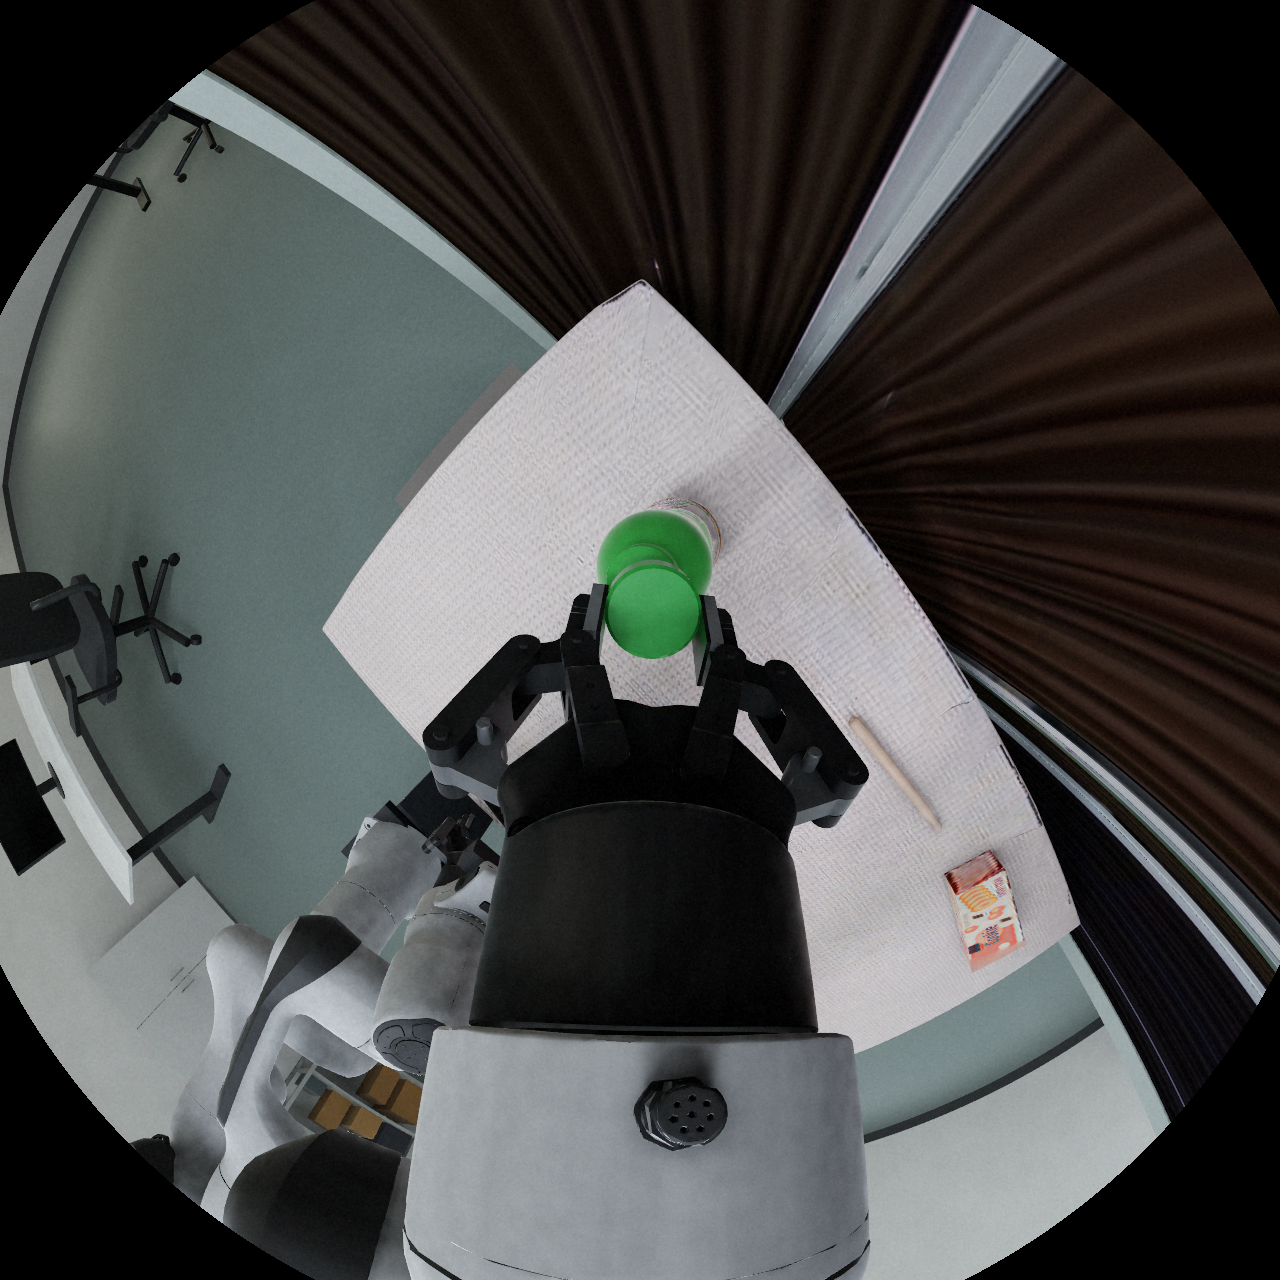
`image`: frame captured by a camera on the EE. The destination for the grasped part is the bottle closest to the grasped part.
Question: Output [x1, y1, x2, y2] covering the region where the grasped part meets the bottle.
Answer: [560, 520, 760, 720]
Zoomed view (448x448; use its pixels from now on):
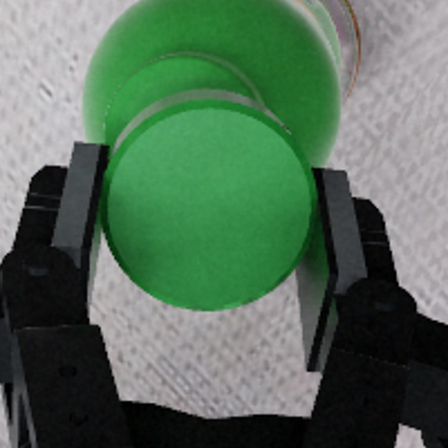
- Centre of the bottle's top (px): [182, 138]
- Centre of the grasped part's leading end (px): [205, 189]
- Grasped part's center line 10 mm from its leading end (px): [207, 200]
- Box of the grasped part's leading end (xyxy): [105, 89, 306, 285]
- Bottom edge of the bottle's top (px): [182, 218]
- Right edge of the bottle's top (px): [263, 140]
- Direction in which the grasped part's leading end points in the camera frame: [-0.02, -0.28, 0.96]
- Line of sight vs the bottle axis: 12 deg

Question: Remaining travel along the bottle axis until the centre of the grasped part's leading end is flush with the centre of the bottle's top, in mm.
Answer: Hard to tell from nearly end-on: roughly 0 to 22 mm. A side view would settle it.
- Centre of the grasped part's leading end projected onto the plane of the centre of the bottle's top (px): [211, 179]
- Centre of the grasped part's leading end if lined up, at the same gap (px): [175, 146]

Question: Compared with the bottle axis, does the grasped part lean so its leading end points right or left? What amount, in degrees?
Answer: 9 deg left

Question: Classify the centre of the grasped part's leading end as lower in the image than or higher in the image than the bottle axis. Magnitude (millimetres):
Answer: 8 mm lower

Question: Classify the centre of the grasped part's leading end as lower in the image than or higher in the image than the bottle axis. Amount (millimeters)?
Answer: 8 mm lower

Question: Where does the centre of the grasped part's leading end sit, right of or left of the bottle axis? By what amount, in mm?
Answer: 6 mm right
